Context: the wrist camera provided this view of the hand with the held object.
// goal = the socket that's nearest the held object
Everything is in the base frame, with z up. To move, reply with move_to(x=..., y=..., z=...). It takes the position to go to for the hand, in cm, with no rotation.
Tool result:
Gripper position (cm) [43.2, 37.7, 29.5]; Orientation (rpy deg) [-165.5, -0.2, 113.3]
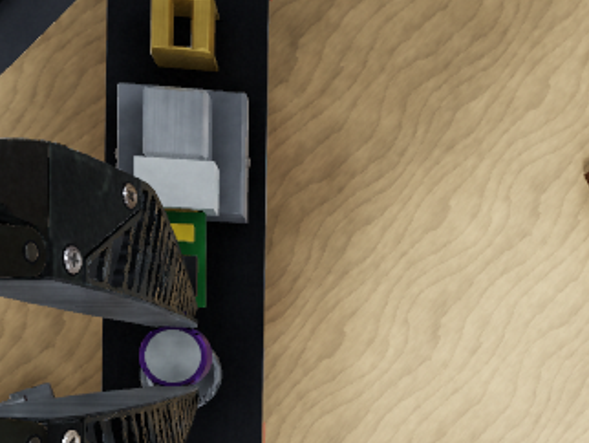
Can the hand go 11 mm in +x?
move_to(x=44.3, y=37.7, z=29.5)
